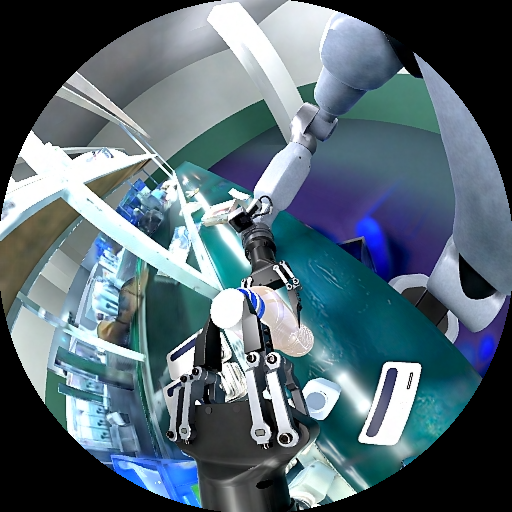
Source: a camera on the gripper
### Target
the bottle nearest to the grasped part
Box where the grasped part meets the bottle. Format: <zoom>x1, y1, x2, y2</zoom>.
<zoom>190, 250, 290, 350</zoom>
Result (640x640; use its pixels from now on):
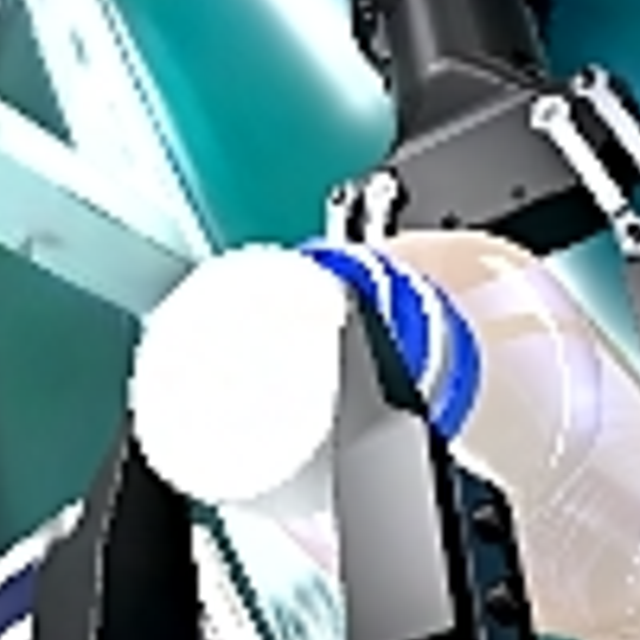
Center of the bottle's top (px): (305, 326)
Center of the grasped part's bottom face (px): (293, 398)
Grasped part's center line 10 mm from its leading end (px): (253, 378)
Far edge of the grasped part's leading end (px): (213, 343)
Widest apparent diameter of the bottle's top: 196 px
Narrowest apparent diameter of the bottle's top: 150 px
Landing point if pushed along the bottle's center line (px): (300, 402)
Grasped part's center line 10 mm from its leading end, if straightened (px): (253, 374)
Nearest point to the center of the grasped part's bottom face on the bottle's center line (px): (297, 321)
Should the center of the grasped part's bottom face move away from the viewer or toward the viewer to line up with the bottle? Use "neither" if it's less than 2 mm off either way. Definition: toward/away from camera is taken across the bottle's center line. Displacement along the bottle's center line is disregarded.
Away
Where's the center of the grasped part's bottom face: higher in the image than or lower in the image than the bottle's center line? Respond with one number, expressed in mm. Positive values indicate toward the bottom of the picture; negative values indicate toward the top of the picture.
9.9
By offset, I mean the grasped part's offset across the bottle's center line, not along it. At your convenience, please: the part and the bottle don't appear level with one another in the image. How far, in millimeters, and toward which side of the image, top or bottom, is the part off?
Toward the bottom, 9.9 mm
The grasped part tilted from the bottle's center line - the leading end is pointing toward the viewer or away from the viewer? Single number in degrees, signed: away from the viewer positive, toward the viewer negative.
3
